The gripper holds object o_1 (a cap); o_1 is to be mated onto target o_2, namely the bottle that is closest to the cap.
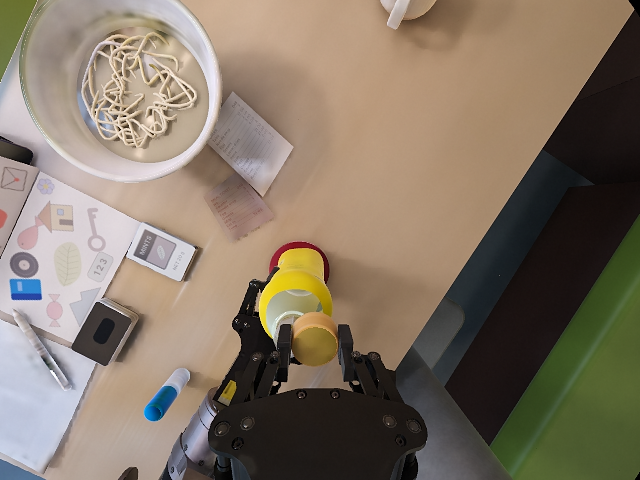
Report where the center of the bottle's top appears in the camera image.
[291, 340]
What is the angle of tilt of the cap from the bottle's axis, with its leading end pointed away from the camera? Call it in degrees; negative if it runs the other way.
-7
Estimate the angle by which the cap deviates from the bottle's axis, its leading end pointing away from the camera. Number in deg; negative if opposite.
-7
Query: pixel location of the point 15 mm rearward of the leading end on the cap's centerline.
[315, 345]
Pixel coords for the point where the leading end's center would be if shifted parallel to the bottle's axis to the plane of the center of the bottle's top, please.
[314, 329]
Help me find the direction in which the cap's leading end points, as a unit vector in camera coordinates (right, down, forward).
[-0.05, -0.23, 0.97]
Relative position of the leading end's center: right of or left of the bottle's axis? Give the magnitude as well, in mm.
right, 15 mm
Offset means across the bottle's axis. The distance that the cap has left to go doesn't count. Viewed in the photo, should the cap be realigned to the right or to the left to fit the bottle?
Left
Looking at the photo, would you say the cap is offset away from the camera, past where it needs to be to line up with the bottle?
No
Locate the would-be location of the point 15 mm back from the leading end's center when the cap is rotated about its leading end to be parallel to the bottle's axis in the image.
[314, 343]
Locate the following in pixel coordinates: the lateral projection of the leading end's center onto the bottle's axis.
[291, 343]
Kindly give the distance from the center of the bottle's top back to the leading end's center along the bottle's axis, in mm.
4 mm
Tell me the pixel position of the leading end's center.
[314, 332]
